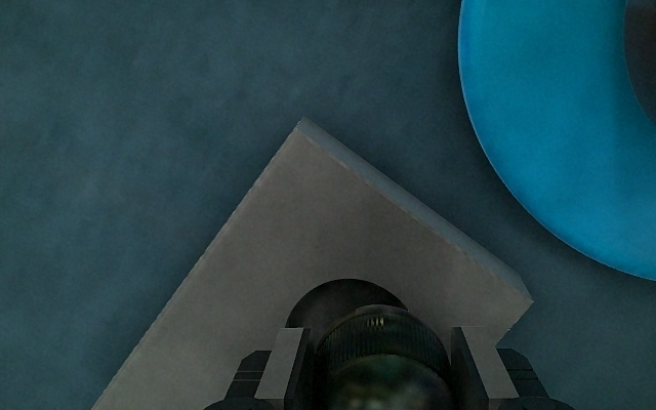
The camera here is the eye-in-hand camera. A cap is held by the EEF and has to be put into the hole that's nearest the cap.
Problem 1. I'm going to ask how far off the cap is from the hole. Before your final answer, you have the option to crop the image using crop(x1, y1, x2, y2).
crop(190, 20, 580, 410)
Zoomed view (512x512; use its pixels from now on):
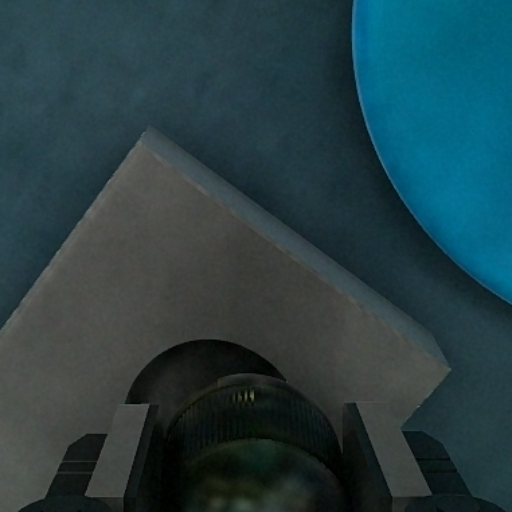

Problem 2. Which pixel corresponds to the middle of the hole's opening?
[212, 426]

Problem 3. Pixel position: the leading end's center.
[251, 454]

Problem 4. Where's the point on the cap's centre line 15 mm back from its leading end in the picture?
[253, 504]

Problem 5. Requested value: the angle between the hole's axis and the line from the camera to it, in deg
26.3 degrees

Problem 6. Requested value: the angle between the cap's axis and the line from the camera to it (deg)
29.9 degrees

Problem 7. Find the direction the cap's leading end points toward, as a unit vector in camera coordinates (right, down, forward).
[0.05, -0.30, 0.95]

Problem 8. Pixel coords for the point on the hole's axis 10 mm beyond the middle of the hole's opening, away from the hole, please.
[210, 453]

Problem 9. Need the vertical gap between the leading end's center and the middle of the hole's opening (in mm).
10.0 mm

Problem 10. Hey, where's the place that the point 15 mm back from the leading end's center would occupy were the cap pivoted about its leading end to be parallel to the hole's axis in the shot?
[252, 501]

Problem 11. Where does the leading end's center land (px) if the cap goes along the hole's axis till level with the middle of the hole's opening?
[250, 427]

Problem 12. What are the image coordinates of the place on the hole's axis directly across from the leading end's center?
[210, 453]

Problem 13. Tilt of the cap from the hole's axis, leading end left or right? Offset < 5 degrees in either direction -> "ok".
ok

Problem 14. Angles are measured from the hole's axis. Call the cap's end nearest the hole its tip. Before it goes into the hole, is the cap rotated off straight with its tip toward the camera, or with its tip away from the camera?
It's rotated with its tip toward the camera.

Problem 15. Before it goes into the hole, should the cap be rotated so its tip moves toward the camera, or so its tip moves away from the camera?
It should be rotated so its tip moves away from the camera.
